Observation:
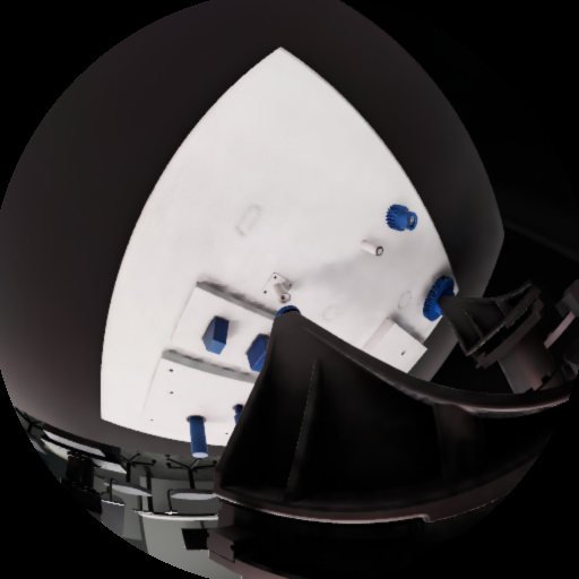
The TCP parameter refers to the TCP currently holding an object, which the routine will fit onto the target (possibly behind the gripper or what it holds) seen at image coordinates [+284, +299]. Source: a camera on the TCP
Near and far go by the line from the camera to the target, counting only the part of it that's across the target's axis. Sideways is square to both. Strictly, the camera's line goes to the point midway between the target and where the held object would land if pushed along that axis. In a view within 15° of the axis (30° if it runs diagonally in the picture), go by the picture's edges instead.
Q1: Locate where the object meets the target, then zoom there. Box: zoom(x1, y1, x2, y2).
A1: zoom(220, 240, 340, 360)
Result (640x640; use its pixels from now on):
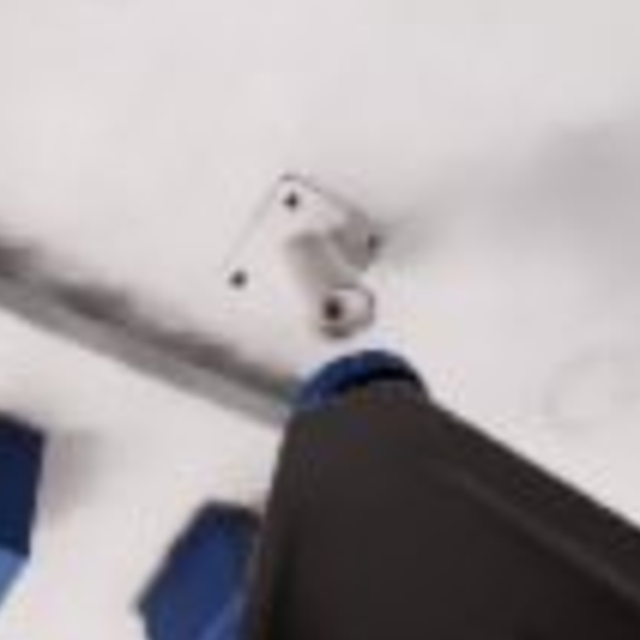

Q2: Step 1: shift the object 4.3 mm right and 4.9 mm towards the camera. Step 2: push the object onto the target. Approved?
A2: No. That move goes the wrong way. Tilt the object's rear end 4° towards the camera, pivoting on its leading end. Shift the object 4.3 mm right and 4.9 mm away from the camera. Then guide it straight on.
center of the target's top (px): [343, 316]
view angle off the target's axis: 35°
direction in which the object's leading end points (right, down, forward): [-0.36, -0.49, 0.79]
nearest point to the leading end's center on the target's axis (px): [411, 413]
